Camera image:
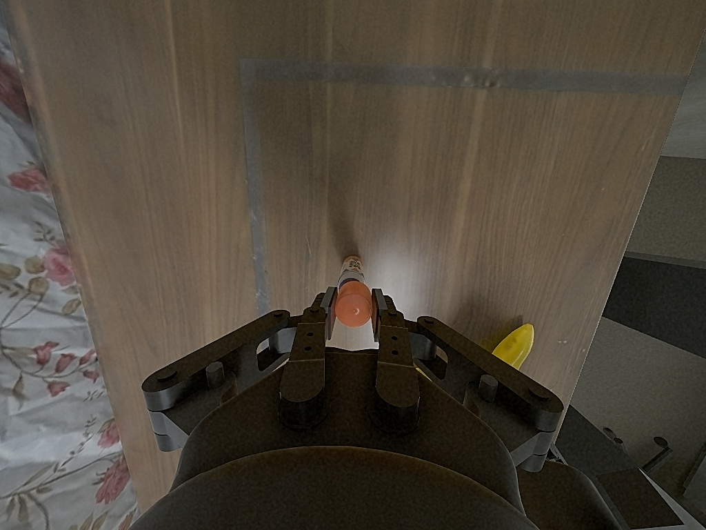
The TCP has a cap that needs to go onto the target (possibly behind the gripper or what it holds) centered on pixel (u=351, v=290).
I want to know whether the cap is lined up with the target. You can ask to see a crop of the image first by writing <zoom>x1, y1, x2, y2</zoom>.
<zoom>290, 250, 390, 350</zoom>
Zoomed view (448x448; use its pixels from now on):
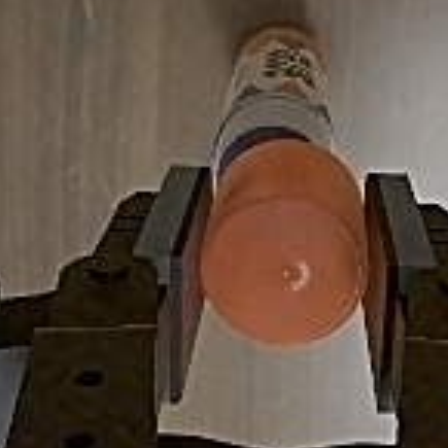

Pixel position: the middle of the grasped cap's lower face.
(288, 211)

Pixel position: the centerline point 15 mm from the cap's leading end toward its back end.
(285, 246)

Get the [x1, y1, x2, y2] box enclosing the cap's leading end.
[213, 139, 363, 280]

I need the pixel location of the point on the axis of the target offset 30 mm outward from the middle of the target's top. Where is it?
(267, 241)

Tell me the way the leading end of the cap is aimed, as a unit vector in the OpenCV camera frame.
[0.03, -0.23, 0.97]

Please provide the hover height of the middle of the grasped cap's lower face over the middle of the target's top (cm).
2.07

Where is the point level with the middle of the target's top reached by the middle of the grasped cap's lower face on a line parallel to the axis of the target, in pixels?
(289, 172)

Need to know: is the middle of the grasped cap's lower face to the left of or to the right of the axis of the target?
right

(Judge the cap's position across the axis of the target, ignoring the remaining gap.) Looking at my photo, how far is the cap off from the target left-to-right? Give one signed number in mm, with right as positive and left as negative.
+3.3 mm

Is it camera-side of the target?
Yes.

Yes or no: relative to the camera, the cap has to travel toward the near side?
No

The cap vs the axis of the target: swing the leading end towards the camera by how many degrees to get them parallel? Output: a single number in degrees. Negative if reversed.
0
